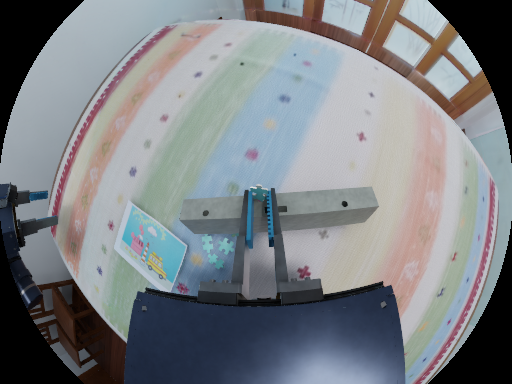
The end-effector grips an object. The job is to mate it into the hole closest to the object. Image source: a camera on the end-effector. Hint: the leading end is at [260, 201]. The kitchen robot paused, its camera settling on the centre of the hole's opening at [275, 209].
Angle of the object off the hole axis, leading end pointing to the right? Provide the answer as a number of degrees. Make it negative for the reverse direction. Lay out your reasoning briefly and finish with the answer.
Leading end at [260, 201]
20 mm back along its center line: [259, 190]
If it were straight, that would be at [258, 189]
The difference has a component of 0.4 px to the right
At about 1.16 px/mm, that's 0.4 / 1.16 = 0.3 mm
Its tail end leans asin(0.3 / 20) = 1° that way, so its leading end points to the left
So: -1
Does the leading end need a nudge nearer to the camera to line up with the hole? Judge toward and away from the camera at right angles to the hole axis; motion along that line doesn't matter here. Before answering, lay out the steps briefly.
Leading end at [260, 201], hole at [275, 209]
Gap along the axis ≈ 3.6 mm
Pushed straight in, it lands at [261, 203]
Its miss has a component of 7.9 px further from the camera
Scale that way ≈ 0.91 px/mm
Offset = 7.9 / 0.91 = 8.7 mm
So: Yes
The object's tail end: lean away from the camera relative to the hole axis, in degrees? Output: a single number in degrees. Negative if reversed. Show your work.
Leading end at [260, 201]
20 mm back along its center line: [259, 190]
If it were straight, that would be at [258, 189]
The difference has a component of 1.2 px nearer to the camera
At about 0.95 px/mm, that's 1.2 / 0.95 = 1.3 mm
Its tail end leans asin(1.3 / 20) = 4° that way, so its leading end points further from the camera
So: -4
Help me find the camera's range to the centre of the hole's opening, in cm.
16.9 cm
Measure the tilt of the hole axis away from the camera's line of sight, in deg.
28°
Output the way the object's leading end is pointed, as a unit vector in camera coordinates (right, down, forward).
[0.09, 0.50, 0.86]
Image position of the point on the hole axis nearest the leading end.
[275, 207]
